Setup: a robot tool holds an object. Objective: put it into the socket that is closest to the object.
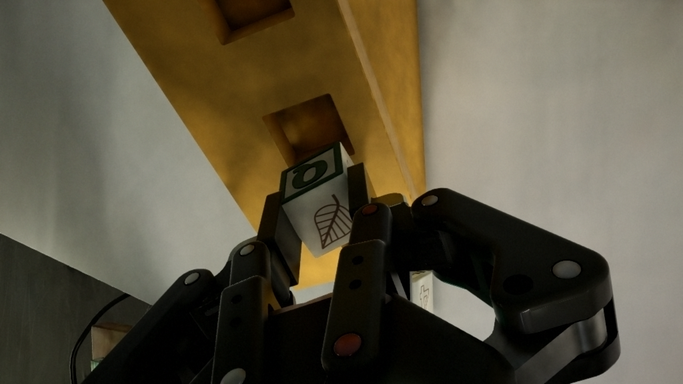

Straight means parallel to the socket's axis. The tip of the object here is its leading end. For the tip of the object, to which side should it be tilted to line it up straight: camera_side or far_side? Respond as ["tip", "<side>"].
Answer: ["tip", "camera_side"]

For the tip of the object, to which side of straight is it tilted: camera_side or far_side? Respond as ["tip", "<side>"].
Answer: ["tip", "far_side"]

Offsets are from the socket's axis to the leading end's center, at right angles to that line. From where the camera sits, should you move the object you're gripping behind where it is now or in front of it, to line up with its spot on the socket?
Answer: In front

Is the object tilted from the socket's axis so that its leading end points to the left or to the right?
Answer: Left

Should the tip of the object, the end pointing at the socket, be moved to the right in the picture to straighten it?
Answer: Yes

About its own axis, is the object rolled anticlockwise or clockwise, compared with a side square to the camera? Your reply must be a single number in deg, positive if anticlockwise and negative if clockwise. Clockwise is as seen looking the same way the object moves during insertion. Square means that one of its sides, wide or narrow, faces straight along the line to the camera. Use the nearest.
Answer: 28

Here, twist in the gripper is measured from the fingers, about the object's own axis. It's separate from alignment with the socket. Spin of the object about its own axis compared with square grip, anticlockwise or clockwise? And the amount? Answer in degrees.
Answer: Anticlockwise, 9 degrees

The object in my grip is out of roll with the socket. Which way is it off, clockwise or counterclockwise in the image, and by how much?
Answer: Counterclockwise, by 8°.
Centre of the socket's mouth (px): [309, 135]
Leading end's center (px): [326, 181]
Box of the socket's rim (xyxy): [260, 92, 356, 174]
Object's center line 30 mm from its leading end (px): [328, 218]
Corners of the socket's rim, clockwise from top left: [260, 116], [329, 92], [356, 153], [291, 174]
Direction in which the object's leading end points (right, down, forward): [-0.05, -0.50, 0.86]
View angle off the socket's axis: 31 degrees

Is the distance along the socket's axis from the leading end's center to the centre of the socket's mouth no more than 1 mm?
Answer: No
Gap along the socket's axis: 16 mm
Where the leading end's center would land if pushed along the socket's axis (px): [328, 162]
